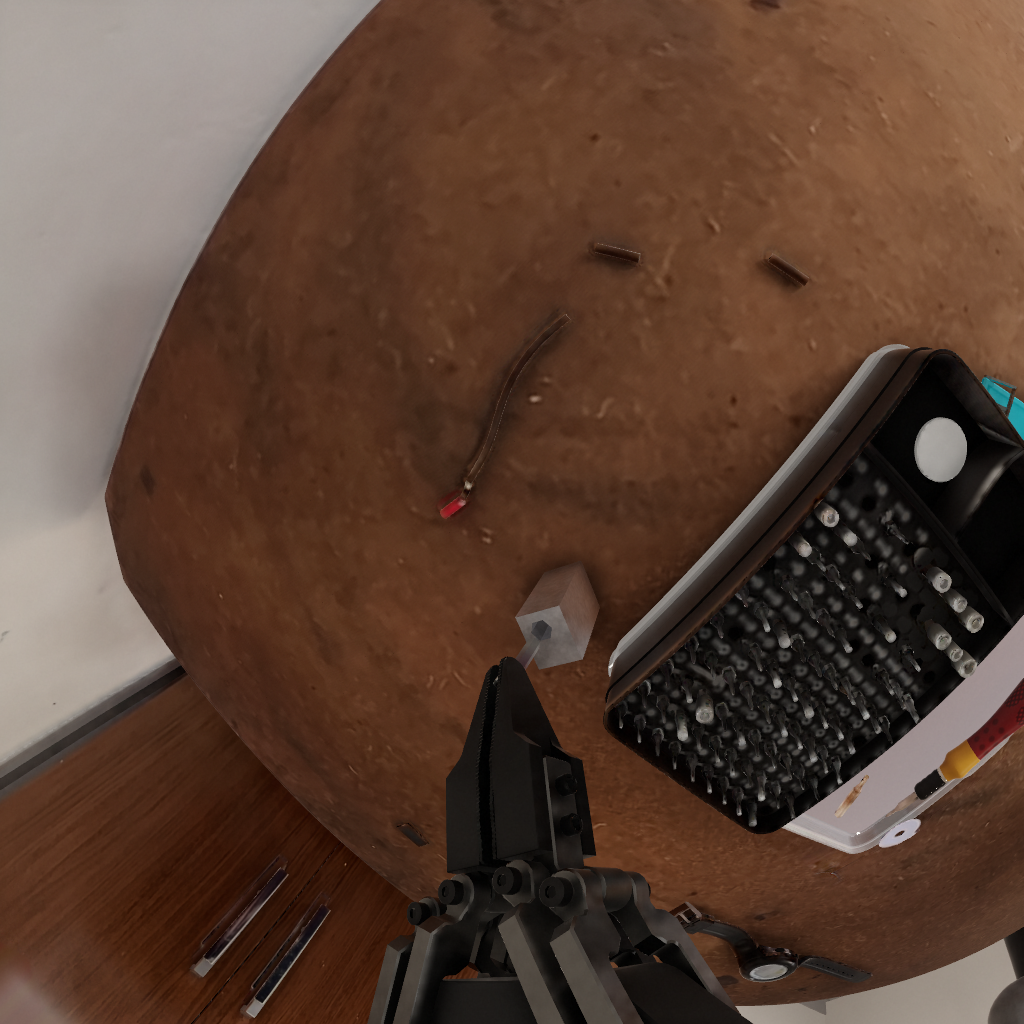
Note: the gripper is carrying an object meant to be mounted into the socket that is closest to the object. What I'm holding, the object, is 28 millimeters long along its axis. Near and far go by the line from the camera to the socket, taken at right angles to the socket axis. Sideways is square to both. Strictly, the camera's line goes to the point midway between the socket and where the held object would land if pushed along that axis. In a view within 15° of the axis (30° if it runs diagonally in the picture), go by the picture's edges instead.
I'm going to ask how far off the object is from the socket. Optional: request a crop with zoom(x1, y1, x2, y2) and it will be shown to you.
zoom(490, 590, 590, 690)
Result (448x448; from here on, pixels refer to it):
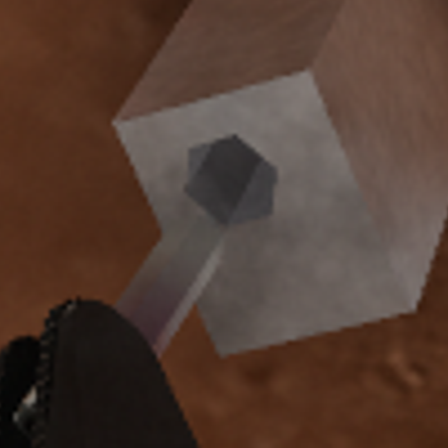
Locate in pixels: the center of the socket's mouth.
(230, 181)
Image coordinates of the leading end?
(196, 240)
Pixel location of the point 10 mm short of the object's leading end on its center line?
(153, 306)
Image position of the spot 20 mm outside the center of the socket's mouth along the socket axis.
(157, 319)
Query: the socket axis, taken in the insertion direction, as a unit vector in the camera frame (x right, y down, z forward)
[0.29, -0.25, 0.92]
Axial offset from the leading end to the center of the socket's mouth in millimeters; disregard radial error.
3 mm
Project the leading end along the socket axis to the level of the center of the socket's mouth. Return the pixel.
(206, 222)
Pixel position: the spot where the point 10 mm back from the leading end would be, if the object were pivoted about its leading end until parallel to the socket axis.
(160, 309)
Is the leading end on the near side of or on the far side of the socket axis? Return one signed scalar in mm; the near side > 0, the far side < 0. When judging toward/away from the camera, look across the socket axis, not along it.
-4
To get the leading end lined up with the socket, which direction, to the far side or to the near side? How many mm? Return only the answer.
4 mm to the near side
